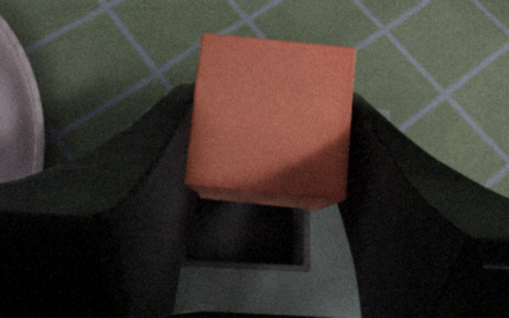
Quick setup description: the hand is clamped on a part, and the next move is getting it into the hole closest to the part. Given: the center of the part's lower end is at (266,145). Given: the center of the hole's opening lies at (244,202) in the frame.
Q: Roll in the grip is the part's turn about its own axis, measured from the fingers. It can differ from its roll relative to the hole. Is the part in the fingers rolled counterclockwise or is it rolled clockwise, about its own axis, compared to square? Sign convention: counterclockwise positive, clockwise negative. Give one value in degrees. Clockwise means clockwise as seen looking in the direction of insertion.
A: -2
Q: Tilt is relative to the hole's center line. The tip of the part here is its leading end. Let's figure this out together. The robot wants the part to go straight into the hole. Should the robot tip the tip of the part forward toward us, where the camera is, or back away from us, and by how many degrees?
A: Forward toward us, 10 degrees.
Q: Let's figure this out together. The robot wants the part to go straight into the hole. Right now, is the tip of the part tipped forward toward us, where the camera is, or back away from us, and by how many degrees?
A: Back away from us, 10 degrees.
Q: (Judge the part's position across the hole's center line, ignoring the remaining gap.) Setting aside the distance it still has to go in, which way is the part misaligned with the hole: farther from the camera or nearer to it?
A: Farther
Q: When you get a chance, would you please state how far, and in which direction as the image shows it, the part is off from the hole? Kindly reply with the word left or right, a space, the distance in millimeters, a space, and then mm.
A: right 1.6 mm
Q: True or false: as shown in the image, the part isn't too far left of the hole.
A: True
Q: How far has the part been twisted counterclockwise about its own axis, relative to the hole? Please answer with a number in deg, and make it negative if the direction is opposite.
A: -3
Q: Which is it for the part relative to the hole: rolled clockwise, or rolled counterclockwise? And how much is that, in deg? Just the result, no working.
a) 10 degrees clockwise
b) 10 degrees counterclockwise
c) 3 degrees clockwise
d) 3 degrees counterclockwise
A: c
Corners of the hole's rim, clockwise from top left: (189,142), (304,150), (303,265), (178,259)
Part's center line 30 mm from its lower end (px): (270,119)
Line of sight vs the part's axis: 12 degrees
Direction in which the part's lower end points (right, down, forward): [-0.01, 0.17, 0.99]
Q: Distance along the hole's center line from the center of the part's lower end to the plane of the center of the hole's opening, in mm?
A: Unclear when looking along the axis: probably 0 to 15 mm. A look from the side would help.
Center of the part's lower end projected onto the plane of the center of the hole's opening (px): (263,154)
